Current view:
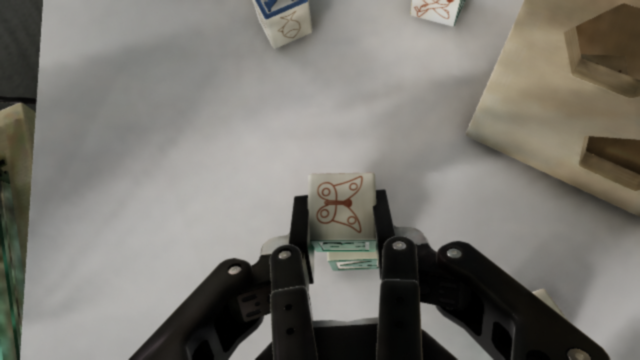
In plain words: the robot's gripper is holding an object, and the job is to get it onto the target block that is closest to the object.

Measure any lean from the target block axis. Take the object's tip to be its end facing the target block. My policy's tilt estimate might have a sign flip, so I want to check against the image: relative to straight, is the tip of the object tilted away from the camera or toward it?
The tip is tilted away from the camera.

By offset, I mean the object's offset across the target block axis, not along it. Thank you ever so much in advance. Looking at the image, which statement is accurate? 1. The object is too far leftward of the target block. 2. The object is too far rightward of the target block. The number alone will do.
1

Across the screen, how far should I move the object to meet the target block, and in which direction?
4.3 mm to the right

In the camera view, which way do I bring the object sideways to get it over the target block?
To the right

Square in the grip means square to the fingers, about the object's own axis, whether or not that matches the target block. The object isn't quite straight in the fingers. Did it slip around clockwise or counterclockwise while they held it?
It slipped around clockwise, 4 degrees.

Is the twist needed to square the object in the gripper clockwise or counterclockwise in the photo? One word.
counterclockwise

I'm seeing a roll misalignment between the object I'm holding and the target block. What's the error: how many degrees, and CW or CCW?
2° CW

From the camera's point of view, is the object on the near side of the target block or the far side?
The far side.
